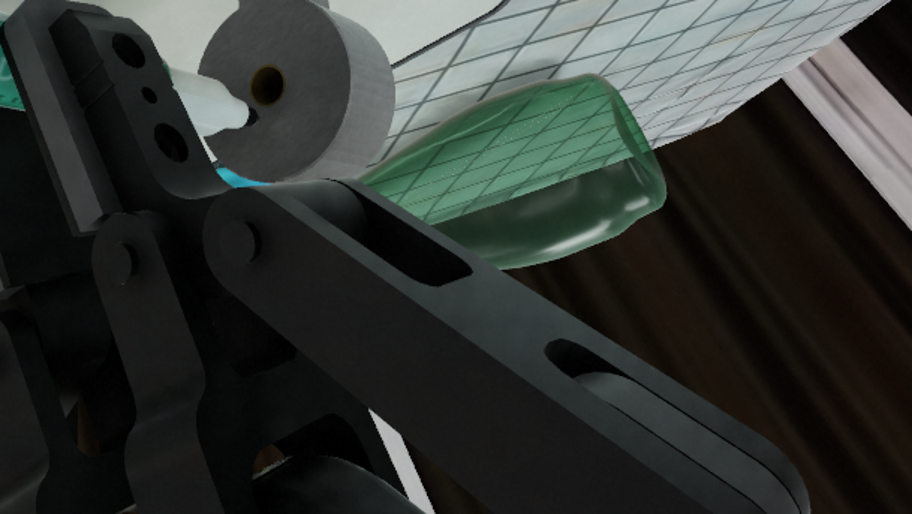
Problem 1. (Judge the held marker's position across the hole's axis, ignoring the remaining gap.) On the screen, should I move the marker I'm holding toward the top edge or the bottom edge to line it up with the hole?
top
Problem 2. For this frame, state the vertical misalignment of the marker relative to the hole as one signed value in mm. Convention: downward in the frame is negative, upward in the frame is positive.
-7.7 mm
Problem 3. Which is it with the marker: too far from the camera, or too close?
Too close to the camera, 2.0 mm.
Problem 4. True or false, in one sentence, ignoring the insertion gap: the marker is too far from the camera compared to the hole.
False, it is not too far from the camera.
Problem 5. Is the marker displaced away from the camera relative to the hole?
No
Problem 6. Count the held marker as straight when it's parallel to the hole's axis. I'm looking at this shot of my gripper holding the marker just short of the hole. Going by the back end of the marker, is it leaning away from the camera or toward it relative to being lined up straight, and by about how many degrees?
Away from the camera, 4°
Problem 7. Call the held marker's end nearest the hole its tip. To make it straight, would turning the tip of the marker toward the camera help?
No
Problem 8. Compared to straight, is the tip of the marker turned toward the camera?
Yes
